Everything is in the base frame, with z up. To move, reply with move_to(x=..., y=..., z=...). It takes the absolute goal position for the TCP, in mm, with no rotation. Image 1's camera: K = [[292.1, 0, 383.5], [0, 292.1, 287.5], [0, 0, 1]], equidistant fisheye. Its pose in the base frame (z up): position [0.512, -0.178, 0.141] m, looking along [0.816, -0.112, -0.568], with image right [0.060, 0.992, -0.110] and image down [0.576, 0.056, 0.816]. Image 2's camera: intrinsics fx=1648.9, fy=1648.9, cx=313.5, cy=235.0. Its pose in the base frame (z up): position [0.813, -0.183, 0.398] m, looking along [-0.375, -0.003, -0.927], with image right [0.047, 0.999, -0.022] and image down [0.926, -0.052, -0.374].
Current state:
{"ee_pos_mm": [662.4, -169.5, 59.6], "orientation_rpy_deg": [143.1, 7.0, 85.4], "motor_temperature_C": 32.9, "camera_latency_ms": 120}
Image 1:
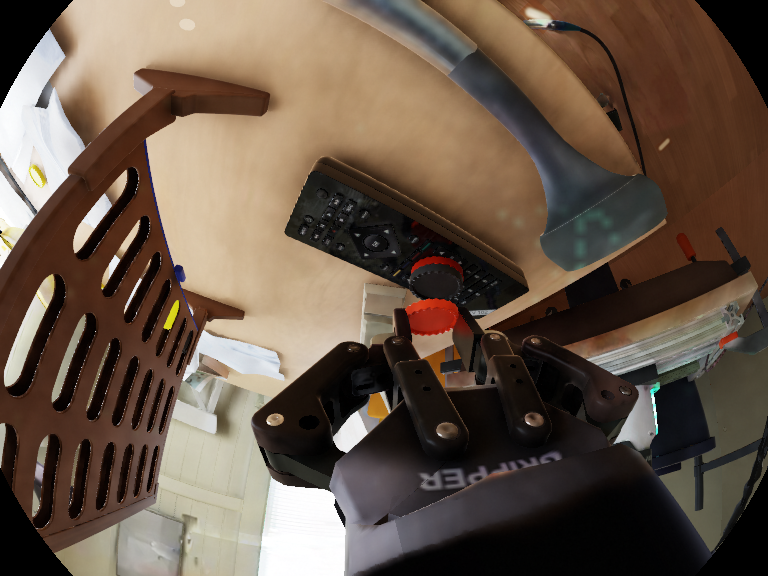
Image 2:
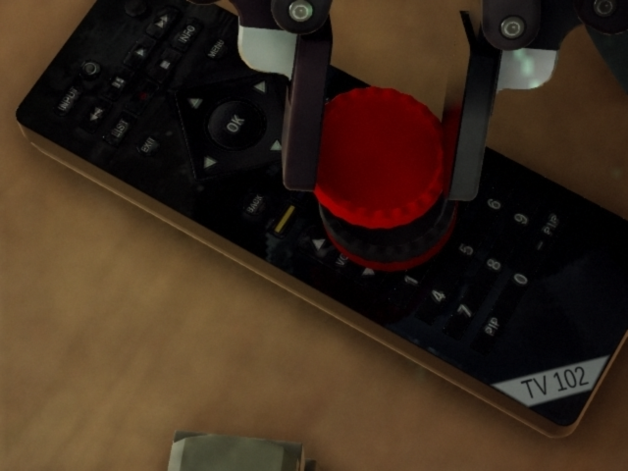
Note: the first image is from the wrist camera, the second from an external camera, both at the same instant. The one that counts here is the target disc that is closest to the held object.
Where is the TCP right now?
[662.4, -169.5, 59.6]
